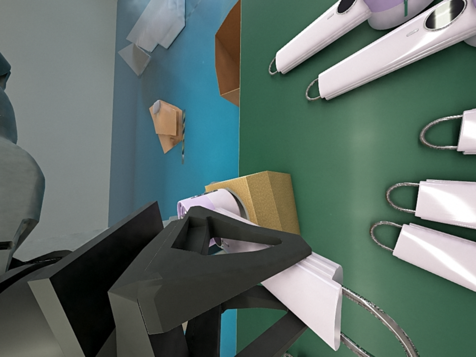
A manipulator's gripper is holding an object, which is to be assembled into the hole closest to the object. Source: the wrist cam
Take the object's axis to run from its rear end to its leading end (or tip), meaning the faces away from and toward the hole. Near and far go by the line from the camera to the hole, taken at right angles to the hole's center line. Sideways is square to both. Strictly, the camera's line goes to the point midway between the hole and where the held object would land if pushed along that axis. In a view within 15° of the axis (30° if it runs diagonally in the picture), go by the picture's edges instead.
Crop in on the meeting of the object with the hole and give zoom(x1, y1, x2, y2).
zoom(180, 150, 290, 260)
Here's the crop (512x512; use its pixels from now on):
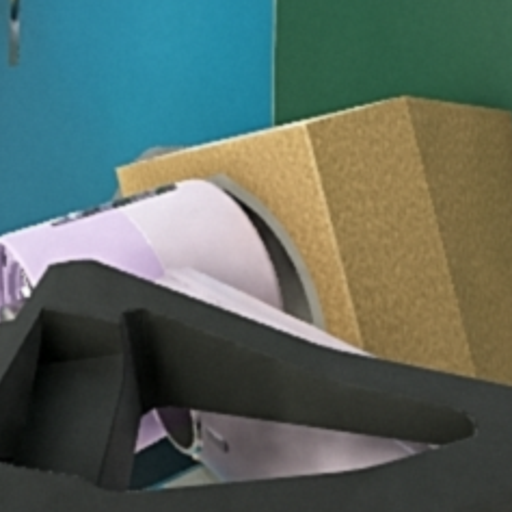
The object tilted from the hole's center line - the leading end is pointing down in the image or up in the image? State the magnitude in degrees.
down, 1°
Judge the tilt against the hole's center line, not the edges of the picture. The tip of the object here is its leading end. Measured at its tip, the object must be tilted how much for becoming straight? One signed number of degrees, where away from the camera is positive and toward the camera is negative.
+2°
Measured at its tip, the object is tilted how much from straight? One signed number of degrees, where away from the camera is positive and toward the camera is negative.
-2°
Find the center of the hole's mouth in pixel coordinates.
(238, 300)
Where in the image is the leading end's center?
(221, 278)
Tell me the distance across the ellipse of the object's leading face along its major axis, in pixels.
211 px
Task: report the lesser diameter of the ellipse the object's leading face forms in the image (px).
98 px
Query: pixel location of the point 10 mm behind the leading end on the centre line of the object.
(193, 290)
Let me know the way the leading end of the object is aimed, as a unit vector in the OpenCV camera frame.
[0.78, -0.22, 0.58]
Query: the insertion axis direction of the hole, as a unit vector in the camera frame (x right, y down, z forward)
[0.76, -0.21, 0.62]
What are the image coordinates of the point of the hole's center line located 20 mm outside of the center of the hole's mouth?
(184, 325)
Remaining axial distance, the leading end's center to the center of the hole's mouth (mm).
4 mm
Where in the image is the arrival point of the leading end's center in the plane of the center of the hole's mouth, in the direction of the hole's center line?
(232, 273)
